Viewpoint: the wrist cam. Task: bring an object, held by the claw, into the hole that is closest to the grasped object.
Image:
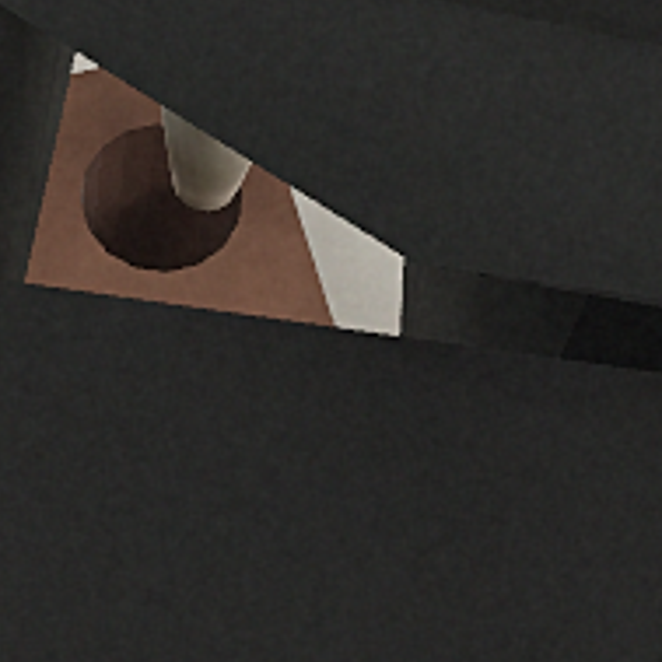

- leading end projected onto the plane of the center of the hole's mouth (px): [202, 202]
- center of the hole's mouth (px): [161, 196]
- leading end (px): [205, 182]
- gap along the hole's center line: 3 mm
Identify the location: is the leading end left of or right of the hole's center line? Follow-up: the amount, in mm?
right, 3 mm
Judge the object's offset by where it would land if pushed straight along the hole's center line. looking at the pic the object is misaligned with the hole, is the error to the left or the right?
to the right
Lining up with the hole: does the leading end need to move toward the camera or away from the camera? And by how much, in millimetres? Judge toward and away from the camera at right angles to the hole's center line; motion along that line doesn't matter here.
0 mm
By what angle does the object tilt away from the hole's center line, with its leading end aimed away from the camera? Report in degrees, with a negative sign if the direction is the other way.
-5.3
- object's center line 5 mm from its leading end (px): [210, 146]
